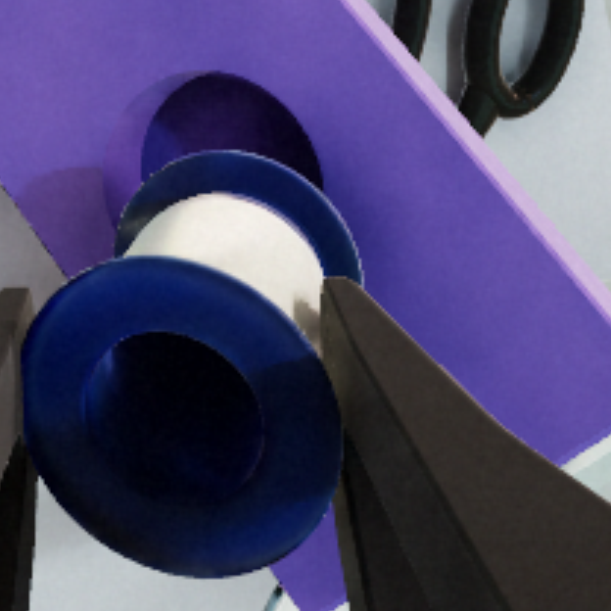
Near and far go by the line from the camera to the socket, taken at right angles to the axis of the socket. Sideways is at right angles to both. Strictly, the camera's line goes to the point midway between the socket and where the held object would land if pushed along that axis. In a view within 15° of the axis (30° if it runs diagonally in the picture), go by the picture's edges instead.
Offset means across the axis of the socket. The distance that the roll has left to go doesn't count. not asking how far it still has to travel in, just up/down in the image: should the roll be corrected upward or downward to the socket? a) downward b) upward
b

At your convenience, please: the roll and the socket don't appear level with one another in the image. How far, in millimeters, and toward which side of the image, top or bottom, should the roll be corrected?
Toward the top, 11 mm

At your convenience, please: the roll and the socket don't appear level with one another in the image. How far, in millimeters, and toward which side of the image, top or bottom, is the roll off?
Toward the bottom, 11 mm

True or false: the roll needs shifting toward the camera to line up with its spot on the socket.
False

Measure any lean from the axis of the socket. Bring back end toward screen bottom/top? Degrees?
Toward screen top, 11.3°

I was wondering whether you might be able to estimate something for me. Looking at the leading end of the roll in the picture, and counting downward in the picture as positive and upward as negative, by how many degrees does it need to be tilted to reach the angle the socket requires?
+11.3°

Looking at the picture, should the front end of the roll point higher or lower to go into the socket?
lower
